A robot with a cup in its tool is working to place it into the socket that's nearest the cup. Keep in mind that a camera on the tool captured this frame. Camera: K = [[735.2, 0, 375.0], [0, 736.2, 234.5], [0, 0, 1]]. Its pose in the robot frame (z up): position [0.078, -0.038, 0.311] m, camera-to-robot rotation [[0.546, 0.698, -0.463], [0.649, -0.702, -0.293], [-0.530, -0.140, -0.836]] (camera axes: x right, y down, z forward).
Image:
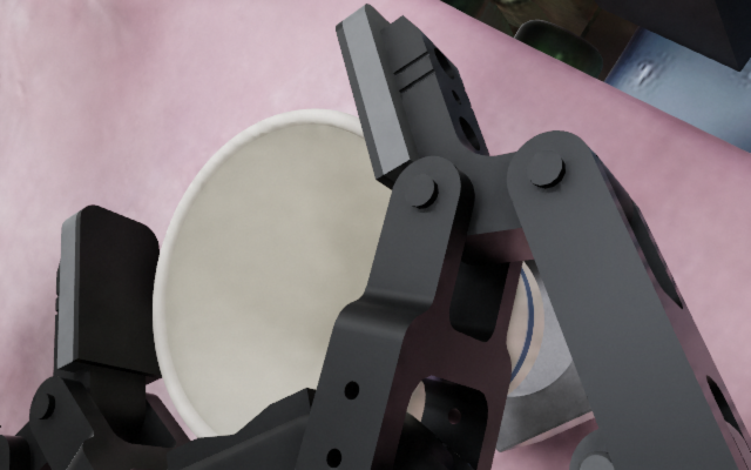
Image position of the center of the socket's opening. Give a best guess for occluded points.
[506, 317]
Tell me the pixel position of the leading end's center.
[459, 320]
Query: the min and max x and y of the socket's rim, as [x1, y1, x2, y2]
[437, 240, 583, 396]
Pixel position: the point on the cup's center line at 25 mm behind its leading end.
[419, 312]
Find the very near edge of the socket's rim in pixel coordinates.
[583, 325]
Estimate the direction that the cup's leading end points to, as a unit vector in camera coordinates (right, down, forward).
[0.53, 0.18, 0.83]
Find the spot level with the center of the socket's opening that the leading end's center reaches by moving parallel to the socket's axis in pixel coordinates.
[538, 328]
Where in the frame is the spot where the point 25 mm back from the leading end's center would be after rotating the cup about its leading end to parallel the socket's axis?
[419, 316]
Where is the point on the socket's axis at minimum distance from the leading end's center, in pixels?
[421, 306]
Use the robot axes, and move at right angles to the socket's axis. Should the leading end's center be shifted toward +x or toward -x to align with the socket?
-x
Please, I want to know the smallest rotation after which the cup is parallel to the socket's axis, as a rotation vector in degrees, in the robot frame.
[2, 2, 0]
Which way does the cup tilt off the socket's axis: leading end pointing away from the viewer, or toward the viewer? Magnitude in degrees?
0 degrees
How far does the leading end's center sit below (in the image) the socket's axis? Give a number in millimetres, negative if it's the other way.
3
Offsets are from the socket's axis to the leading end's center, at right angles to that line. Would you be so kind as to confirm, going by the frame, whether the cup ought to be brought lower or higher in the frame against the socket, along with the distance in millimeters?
Higher, 3 mm
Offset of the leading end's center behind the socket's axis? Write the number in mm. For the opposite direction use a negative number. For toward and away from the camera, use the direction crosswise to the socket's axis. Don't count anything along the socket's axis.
-13
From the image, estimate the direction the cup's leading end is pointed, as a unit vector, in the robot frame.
[0.03, -0.03, -1.00]
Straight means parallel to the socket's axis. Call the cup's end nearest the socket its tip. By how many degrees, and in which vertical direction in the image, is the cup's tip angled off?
2° down
